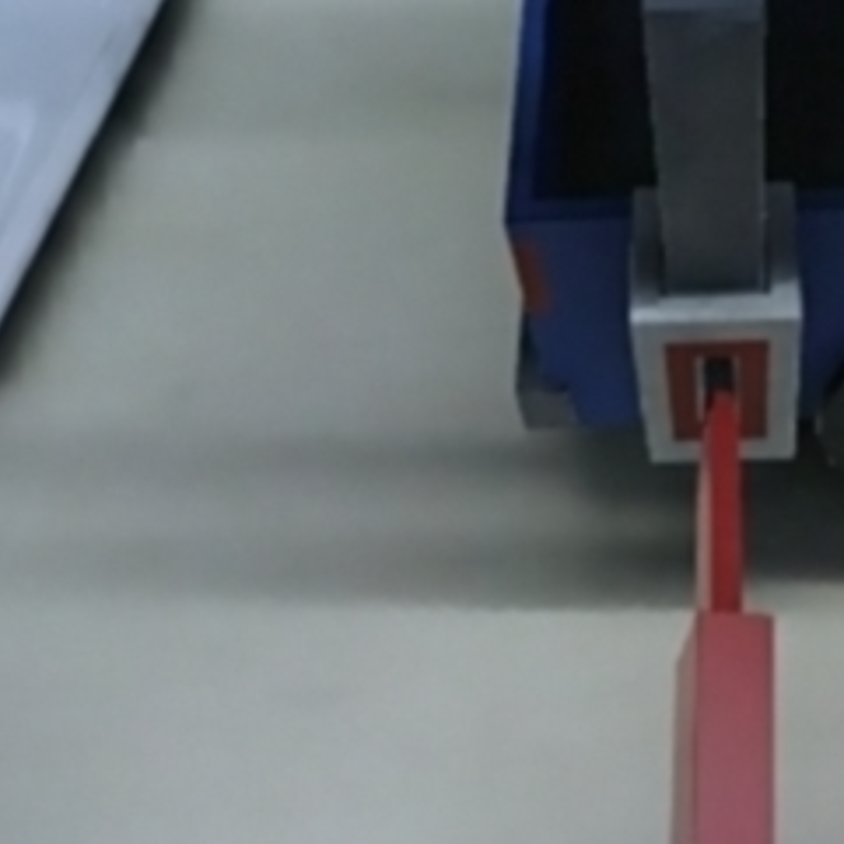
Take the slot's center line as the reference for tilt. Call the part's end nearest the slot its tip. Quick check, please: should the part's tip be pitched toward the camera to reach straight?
No
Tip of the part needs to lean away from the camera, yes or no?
Yes
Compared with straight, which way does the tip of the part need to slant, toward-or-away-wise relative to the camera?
Away from the camera
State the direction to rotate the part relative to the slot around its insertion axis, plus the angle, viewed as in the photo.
counterclockwise, 12°
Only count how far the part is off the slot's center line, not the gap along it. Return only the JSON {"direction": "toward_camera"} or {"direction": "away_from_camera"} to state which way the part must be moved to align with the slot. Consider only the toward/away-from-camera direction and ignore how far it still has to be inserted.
{"direction": "away_from_camera"}
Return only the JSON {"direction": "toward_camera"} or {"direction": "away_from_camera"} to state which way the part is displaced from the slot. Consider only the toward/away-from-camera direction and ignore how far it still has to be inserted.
{"direction": "toward_camera"}
